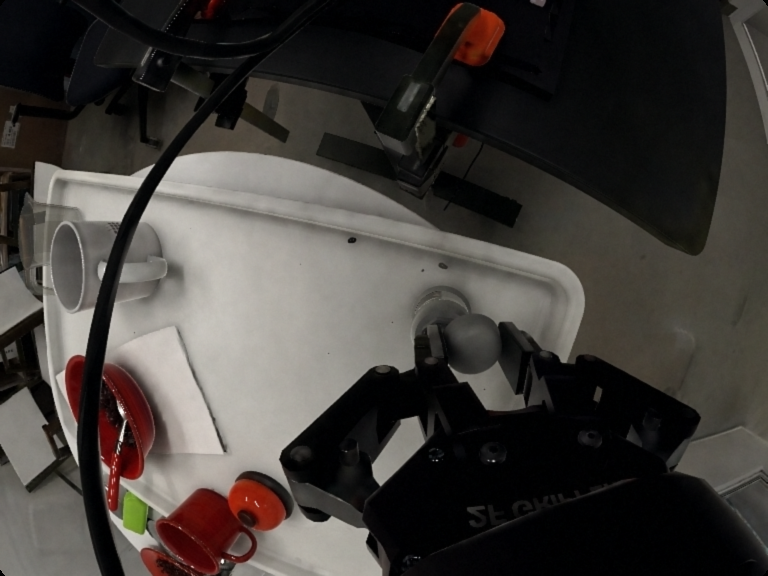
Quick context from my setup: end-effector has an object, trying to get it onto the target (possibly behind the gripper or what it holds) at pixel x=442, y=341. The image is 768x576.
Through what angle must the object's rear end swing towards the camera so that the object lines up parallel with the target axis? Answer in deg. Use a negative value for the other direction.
15

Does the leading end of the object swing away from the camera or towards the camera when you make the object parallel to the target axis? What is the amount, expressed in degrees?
Away, 15°

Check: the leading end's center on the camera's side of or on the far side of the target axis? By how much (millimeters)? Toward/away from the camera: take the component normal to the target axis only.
Camera's side, 1 mm

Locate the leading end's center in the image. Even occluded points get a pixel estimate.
(470, 340)

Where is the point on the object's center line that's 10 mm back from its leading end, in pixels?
(474, 351)

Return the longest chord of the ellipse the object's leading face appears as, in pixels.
61 px

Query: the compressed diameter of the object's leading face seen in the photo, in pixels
50 px

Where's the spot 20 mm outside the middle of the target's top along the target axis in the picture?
(442, 353)

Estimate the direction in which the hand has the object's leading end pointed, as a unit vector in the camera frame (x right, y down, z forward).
[0.05, -0.38, 0.92]

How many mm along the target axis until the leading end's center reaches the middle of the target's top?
9 mm

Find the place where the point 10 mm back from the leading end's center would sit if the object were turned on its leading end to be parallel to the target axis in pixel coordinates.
(472, 346)

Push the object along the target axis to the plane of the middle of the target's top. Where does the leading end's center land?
(469, 336)

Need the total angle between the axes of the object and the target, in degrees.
16°
